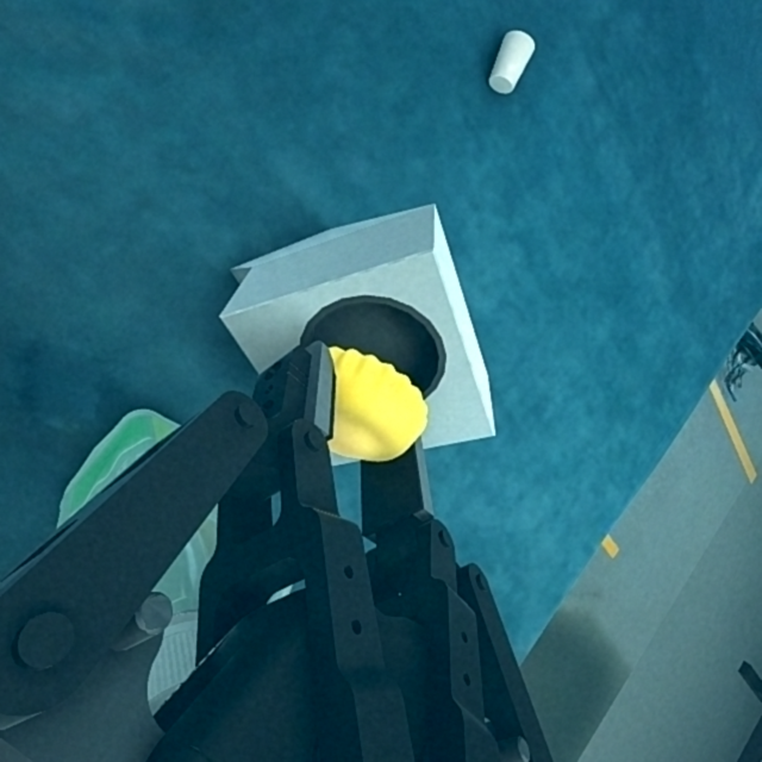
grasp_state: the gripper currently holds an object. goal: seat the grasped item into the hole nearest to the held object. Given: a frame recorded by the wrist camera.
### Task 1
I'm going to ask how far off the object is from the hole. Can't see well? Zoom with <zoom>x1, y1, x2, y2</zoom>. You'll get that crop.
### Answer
<zoom>180, 250, 450, 520</zoom>
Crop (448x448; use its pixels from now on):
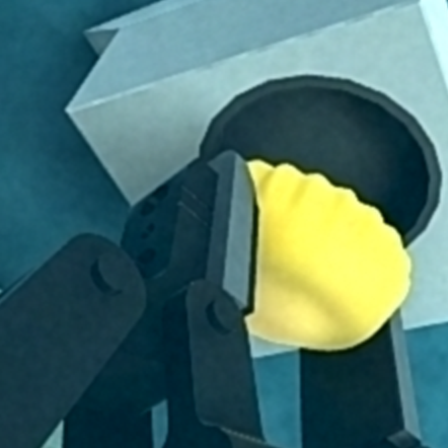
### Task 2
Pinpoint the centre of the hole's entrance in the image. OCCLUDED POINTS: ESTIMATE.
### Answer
(318, 182)
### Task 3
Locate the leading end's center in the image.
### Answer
(305, 227)
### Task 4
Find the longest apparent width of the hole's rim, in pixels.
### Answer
221 px
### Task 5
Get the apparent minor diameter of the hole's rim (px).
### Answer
173 px
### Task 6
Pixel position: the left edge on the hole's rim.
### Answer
(209, 162)
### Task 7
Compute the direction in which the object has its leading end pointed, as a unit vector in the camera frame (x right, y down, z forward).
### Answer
[0.35, -0.80, 0.49]
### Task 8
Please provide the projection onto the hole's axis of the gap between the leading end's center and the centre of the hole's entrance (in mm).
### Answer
15.0 mm
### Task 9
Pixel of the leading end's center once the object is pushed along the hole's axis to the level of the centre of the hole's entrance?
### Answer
(313, 182)
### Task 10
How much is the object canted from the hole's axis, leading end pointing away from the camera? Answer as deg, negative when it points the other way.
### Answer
-20
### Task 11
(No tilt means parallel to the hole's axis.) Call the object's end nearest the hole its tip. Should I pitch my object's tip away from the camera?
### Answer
Yes.
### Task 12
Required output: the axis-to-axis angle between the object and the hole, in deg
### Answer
24°
